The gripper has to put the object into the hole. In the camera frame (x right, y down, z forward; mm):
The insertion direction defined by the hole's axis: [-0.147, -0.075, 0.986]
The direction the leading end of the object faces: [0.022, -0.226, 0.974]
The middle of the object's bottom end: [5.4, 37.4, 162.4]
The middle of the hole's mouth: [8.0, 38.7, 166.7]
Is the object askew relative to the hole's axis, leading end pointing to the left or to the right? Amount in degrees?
Right, 9.6°
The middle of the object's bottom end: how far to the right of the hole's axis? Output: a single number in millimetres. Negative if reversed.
-3.2
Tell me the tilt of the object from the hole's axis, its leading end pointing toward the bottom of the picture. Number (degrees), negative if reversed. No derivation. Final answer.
-8.8
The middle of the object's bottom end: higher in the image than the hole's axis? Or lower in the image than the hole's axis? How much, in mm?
Higher, 1.6 mm
